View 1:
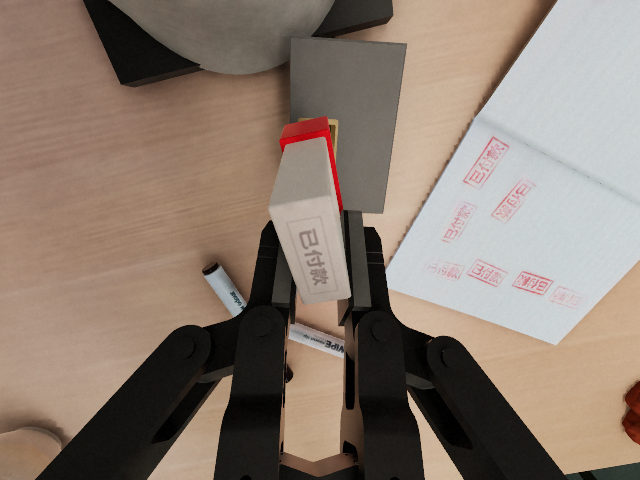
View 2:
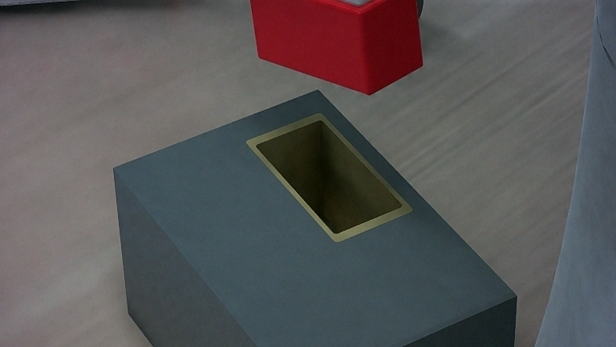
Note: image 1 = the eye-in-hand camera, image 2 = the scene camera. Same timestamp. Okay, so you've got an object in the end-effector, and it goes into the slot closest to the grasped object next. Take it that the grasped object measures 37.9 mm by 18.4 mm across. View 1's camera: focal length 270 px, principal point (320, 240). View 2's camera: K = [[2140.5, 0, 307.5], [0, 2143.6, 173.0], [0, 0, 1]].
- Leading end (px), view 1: (314, 163)

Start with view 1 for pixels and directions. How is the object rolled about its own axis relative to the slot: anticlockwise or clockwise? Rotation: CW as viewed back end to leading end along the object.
Anticlockwise

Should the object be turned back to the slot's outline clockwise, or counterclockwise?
clockwise
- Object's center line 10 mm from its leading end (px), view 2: (334, 24)
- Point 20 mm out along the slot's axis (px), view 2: (326, 111)
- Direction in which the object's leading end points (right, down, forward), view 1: [-0.01, -0.60, 0.80]
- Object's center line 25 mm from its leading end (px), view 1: (314, 188)
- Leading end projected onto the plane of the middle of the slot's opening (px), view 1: (313, 155)
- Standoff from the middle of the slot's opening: 35.5 mm
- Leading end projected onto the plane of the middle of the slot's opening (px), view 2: (341, 178)
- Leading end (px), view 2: (339, 62)
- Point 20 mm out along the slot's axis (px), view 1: (318, 165)

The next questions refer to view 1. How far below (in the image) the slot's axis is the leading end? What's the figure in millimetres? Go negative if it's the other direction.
-2.8

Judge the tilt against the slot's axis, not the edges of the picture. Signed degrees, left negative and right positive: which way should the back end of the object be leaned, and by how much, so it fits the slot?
+2°

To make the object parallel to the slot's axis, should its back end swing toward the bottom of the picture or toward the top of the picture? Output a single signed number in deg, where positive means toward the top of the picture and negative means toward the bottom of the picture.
14

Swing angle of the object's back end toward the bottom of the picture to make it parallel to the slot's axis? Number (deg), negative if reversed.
-14
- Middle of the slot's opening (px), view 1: (316, 160)
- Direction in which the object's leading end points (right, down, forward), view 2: [0.12, 0.88, 0.47]
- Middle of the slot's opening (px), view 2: (327, 175)

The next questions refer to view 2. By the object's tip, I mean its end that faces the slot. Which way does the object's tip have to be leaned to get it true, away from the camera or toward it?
Away

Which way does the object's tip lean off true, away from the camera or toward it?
Toward

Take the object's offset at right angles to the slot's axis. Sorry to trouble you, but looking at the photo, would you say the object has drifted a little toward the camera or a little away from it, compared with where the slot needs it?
toward

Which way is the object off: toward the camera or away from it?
Toward the camera, 1.2 mm.
